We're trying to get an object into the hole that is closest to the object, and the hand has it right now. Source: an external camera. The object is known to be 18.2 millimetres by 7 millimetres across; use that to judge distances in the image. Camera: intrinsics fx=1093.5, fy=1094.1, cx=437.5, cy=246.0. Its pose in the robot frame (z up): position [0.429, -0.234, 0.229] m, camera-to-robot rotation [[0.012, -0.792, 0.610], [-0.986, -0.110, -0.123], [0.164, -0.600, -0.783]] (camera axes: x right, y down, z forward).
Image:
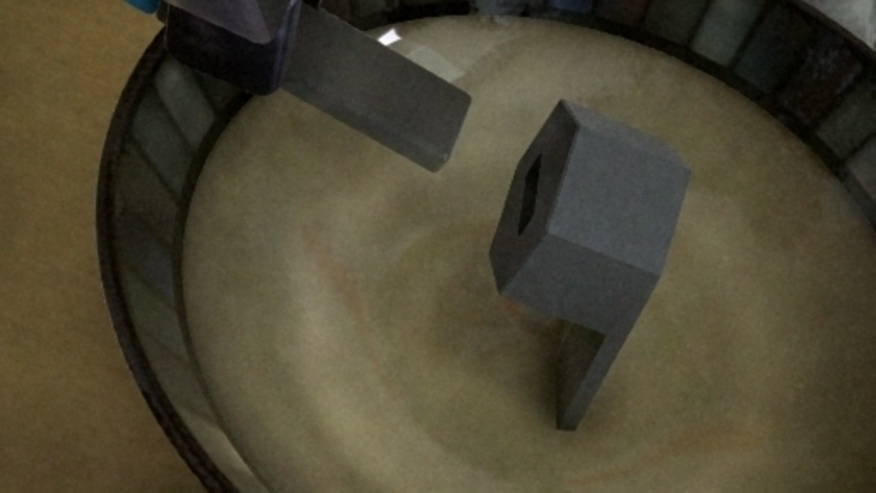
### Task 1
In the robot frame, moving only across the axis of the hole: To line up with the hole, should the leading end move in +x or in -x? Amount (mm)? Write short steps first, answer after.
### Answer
Move down in the image ≈ 5.5 mm, along [-0.69, 0.25, -0.68]
Move away from the camera ≈ 5.2 mm, along [0.71, 0.03, -0.70]
x: 5.5 × -0.69 + 5.2 × 0.71 = -0.1 mm
So: -x, 0.1 mm
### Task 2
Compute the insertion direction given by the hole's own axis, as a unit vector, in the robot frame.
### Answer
[-0.15, -0.97, -0.20]
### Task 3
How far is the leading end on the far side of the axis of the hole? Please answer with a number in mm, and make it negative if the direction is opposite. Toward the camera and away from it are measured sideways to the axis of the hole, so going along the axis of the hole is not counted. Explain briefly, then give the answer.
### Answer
Leading end at x=456, y=135, hole at x=529, y=194
Gap along the axis ≈ 19.5 mm
Pushed straight in, it lands at x=545, y=171
Its miss has a component of 6.3 px towards the camera
Scale that way ≈ 1.2 px/mm
Offset = 6.3 / 1.2 = 5.2 mm
So: -5.2
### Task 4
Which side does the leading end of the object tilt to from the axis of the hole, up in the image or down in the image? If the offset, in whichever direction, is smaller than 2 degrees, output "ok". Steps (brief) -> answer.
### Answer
Leading end at x=456, y=135
30 mm back along its center line: x=322, y=59
If it were straight, that would be at x=313, y=79
The difference has a component of 21.1 px up in the image
At about 5.24 px/mm, that's 21.1 / 5.24 = 4.0 mm
Its rear end leans asin(4.0 / 30) = 8° that way, so its leading end points down in the image
So: Down
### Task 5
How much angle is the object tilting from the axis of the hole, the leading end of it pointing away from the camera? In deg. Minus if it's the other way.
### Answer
1
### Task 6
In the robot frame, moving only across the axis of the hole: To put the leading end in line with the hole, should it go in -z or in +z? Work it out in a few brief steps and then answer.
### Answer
Move down in the image ≈ 5.5 mm, along [-0.69, 0.25, -0.68]
Move away from the camera ≈ 5.2 mm, along [0.71, 0.03, -0.70]
z: 5.5 × -0.68 + 5.2 × -0.7 = -7.4 mm
So: -z
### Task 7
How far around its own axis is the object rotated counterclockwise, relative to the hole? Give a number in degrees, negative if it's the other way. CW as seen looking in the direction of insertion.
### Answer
-7
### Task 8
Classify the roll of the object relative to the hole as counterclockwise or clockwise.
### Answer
Clockwise
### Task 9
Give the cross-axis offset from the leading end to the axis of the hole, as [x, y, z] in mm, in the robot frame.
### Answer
[0.0, 1.5, -7.4]
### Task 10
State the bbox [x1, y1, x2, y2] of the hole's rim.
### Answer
[517, 150, 542, 239]
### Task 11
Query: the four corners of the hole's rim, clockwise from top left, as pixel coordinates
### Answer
x=542, y=150, x=533, y=216, x=517, y=239, x=526, y=173
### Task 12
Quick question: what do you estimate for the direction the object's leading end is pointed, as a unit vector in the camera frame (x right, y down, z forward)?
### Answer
[0.86, 0.47, 0.20]
